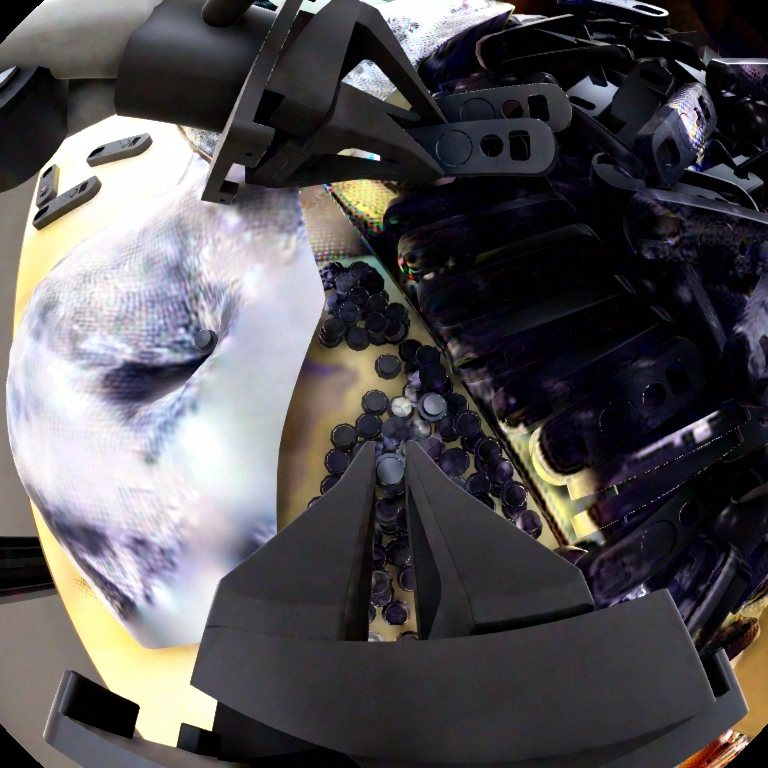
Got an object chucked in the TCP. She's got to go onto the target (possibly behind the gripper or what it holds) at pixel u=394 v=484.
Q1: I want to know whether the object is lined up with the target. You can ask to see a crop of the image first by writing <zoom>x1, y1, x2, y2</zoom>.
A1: <zoom>340, 430, 440, 530</zoom>
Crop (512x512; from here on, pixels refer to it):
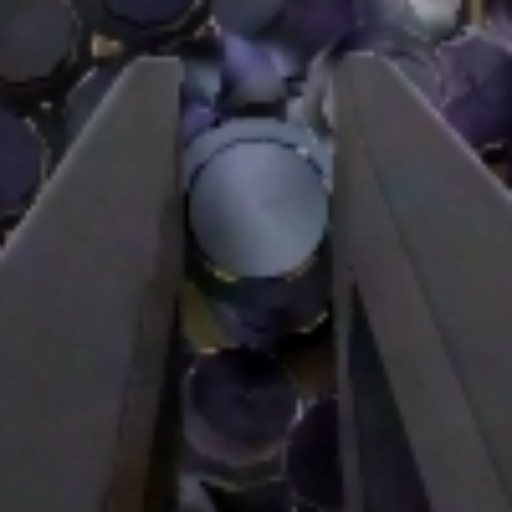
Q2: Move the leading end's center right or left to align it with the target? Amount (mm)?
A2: right, 3.3 mm
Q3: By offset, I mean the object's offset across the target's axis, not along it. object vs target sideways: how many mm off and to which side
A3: 3.3 mm, left
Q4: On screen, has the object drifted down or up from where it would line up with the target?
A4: Up
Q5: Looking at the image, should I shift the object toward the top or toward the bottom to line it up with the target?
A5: Shift it toward the bottom of the image.
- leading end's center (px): (255, 214)
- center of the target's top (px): (280, 280)
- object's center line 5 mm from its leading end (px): (258, 209)
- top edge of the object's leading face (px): (255, 119)
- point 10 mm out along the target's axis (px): (288, 277)
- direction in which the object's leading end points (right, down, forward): [-0.02, 0.32, 0.95]
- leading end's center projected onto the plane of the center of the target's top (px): (241, 235)
